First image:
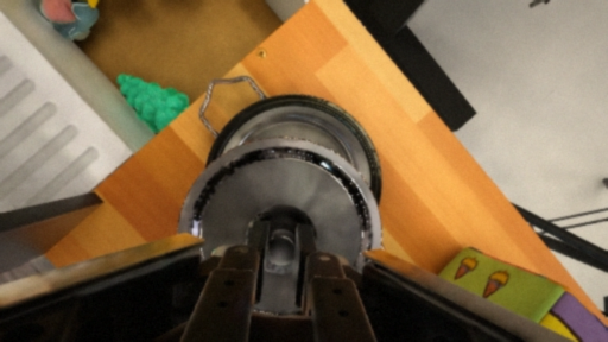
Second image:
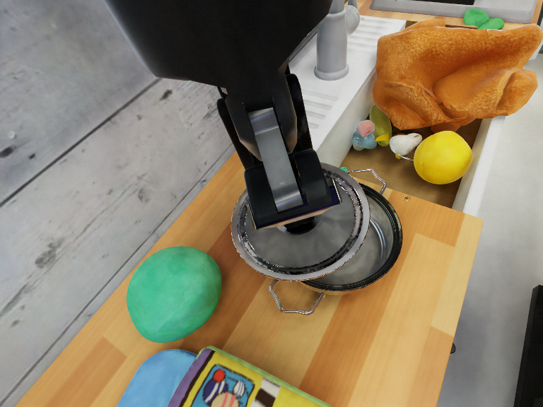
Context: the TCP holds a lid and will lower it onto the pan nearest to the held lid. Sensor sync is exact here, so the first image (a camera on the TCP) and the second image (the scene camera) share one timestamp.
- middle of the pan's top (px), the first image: (294,183)
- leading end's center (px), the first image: (281,236)
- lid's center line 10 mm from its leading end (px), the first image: (281,243)
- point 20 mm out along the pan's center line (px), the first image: (296,187)
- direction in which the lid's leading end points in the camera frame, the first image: [-0.06, -0.14, 0.99]
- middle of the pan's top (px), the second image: (333,227)
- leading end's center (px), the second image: (297,216)
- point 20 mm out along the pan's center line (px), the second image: (334,213)
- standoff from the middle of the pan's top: 19.5 mm
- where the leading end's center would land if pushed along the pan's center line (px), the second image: (299,230)
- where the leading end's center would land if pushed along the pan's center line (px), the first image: (281,228)
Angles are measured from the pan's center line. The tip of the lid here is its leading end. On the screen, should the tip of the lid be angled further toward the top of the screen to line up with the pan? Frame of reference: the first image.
No
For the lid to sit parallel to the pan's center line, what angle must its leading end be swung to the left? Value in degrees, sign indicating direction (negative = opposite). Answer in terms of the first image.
0.9
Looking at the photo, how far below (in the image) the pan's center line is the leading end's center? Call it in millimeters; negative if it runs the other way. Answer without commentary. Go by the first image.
25.0
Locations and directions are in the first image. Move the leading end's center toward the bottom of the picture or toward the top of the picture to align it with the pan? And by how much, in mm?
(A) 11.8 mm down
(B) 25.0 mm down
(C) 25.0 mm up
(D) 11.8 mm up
C
